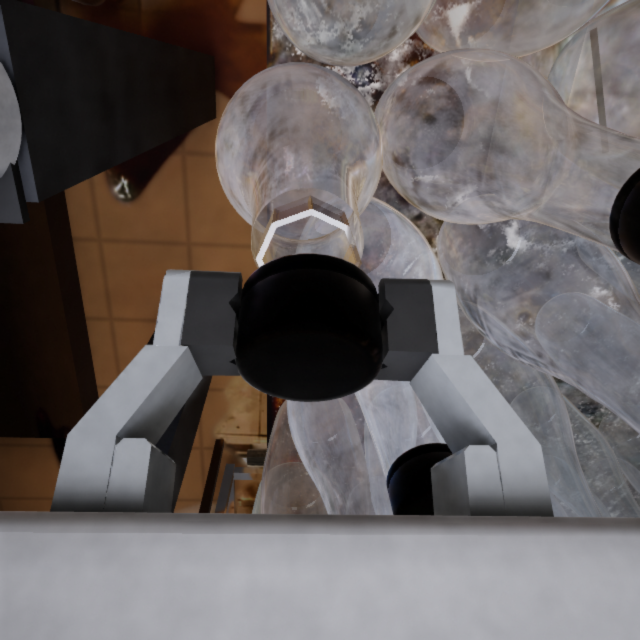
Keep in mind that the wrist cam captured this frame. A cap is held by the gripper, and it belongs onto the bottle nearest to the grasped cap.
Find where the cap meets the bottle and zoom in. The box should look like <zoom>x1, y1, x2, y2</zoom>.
<zoom>140, 180, 400, 440</zoom>
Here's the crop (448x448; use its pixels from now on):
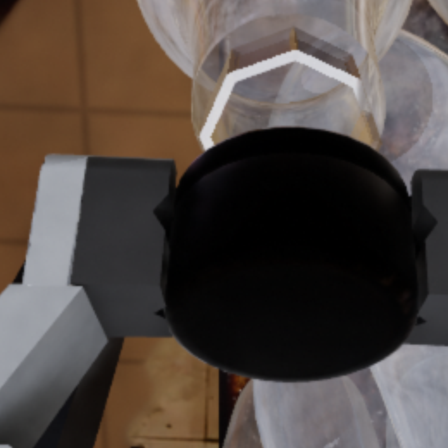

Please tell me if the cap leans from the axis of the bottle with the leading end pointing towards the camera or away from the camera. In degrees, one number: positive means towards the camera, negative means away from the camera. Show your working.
If it were straight, the cap would be seen about 24° from end-on
It's seen about 50° from end-on
Its tail end leans 50 - 24 = 26° away from the camera, so its leading end points towards the camera
Final answer: 26

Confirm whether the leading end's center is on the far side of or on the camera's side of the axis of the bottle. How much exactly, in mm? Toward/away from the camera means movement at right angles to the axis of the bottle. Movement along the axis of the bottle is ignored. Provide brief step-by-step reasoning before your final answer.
Leading end at (292, 209), bottle at (291, 140)
Gap along the axis ≈ 9.5 mm
Pushed straight on, it lands at (290, 181)
Its miss has a component of 41.4 px away from the camera
Scale that way ≈ 6.85 px/mm
Offset = 41.4 / 6.85 = 6.0 mm
Final answer: Far side, 6.0 mm

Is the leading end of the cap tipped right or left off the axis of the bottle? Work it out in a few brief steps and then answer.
Leading end at (292, 209)
10 mm back along its center line: (291, 272)
If it were straight, that would be at (294, 243)
The difference has a component of 4.0 px left
At about 8.36 px/mm, that's 4.0 / 8.36 = 0.5 mm
Its tail end leans asin(0.5 / 10) = 3° that way, so its leading end points right
Final answer: Right

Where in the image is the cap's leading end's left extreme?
(175, 212)

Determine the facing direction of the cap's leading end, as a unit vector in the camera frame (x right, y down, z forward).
[-0.01, -0.79, 0.62]

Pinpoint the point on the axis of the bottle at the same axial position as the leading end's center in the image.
(292, 165)

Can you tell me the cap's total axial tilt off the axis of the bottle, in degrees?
26°
